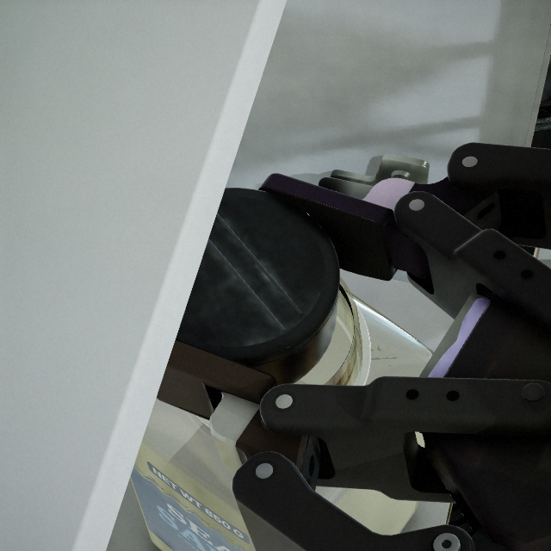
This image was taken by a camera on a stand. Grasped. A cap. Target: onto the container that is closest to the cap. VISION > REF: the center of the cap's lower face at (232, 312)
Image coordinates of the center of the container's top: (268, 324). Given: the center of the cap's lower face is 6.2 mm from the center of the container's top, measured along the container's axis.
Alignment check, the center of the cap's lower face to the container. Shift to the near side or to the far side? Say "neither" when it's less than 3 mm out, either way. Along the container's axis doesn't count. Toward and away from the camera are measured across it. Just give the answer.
neither
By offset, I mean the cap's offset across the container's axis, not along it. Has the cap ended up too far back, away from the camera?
Yes
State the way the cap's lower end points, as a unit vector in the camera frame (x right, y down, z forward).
[-0.02, 0.58, 0.82]
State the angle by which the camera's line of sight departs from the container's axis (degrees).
27°
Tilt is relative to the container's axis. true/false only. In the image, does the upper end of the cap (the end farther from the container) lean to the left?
false
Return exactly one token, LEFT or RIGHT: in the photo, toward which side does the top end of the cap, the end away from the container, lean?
RIGHT
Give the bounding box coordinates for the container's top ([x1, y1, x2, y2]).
[177, 245, 359, 408]
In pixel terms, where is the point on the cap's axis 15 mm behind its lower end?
(232, 279)
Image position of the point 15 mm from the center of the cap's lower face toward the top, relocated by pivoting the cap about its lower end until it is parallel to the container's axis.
(229, 285)
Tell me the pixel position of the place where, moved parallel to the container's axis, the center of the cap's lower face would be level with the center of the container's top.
(234, 322)
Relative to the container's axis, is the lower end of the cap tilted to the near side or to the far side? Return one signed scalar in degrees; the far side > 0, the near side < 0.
-7
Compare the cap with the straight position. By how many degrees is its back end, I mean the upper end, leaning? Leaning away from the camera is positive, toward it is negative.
+7°
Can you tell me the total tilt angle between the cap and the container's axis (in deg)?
8°
